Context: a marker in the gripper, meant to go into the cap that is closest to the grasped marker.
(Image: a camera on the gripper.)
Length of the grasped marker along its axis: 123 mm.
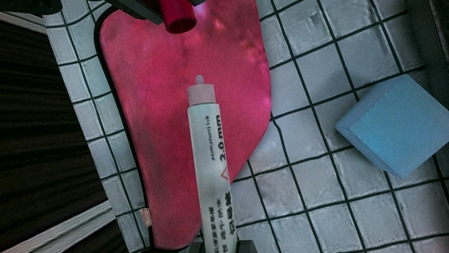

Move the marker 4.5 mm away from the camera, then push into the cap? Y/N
No. Swing the marker's back end 10° right, pivoting on its leading end. Then make that move, and slide it straight in.
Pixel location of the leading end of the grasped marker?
(198, 74)
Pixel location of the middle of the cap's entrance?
(182, 26)
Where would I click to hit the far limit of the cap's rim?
(184, 32)
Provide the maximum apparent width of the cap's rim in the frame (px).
28
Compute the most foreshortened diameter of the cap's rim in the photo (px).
13
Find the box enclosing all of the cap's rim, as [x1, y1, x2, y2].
[168, 18, 195, 33]
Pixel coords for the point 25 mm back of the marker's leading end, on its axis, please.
(205, 126)
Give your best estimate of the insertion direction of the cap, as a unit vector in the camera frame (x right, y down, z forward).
[-0.31, -0.95, 0.01]
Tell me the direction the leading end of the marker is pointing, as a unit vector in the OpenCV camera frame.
[-0.14, -0.99, 0.04]
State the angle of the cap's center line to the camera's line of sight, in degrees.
65
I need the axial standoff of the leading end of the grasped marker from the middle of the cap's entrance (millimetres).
26.7
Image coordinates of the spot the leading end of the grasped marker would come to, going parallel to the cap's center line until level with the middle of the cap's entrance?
(181, 21)
